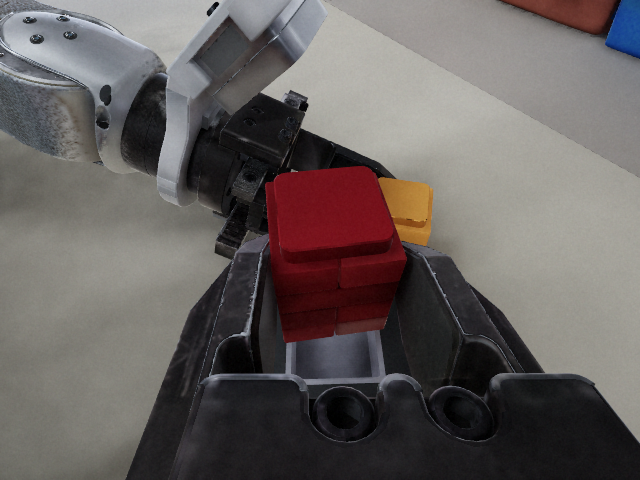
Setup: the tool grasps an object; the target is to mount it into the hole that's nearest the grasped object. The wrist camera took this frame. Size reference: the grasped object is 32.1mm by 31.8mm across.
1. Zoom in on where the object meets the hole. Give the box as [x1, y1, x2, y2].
[210, 150, 470, 410]
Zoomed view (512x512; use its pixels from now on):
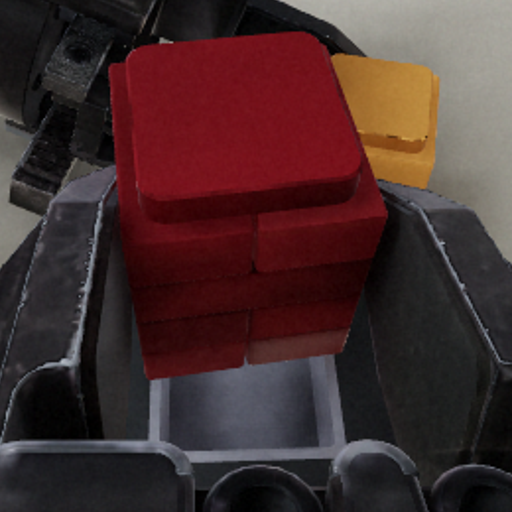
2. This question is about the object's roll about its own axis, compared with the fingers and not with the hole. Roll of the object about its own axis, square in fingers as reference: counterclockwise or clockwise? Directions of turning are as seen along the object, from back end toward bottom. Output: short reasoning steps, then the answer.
Across its bottom, its midline runs from (138, 293) to (320, 270)
Square in the fingers, that would run from (138, 282) to (322, 281)
So it's rolled about 8° counterclockwise
Answer: Counterclockwise
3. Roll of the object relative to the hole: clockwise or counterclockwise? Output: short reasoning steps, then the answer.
Across its bottom, its midline runs from (138, 293) to (320, 270)
Matched to the hole, that would run from (138, 283) to (322, 280)
So it's rolled about 7° counterclockwise
Answer: Counterclockwise
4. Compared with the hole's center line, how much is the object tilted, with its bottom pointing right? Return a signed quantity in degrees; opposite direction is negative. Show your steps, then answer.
Bottom at (230, 282)
30 mm back along its center line: (234, 172)
If it were straight, that would be at (230, 173)
The difference has a component of 4.7 px right
At about 7.15 px/mm, that's 4.7 / 7.15 = 0.7 mm
Its back end leans asin(0.7 / 30) = 1° that way, so its bottom points left
Answer: -1
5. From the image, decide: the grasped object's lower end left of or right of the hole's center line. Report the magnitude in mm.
2.6 mm left
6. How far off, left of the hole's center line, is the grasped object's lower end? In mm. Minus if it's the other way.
+2.6
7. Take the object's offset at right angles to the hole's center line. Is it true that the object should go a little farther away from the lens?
No
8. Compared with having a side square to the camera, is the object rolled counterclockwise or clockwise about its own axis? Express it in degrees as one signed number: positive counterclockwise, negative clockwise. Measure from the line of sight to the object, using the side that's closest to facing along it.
+11
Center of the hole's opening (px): (243, 366)
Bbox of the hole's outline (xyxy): [159, 292, 335, 452]
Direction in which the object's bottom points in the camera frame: [0.00, 0.63, 0.78]
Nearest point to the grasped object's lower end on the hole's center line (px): (245, 296)
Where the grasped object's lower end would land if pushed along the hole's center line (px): (230, 353)
